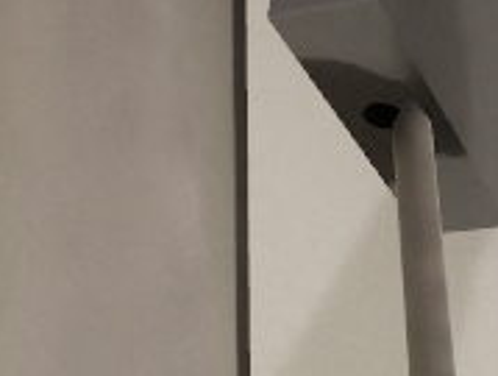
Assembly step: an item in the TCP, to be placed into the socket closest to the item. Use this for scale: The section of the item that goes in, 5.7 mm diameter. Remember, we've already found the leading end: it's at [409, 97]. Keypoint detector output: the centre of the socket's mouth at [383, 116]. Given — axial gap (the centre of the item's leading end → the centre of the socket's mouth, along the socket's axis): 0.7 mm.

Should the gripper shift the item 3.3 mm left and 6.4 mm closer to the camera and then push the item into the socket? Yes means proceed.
No. That move goes the wrong way. Swing the item's tail end 7.8° left and 18.5° farther from the camera, pivoting on its leading end. Shift the item 3.3 mm left and 6.4 mm farther from the camera. Then slide it straight in.
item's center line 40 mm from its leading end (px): [424, 293]
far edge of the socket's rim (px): [381, 128]
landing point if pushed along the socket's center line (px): [409, 93]
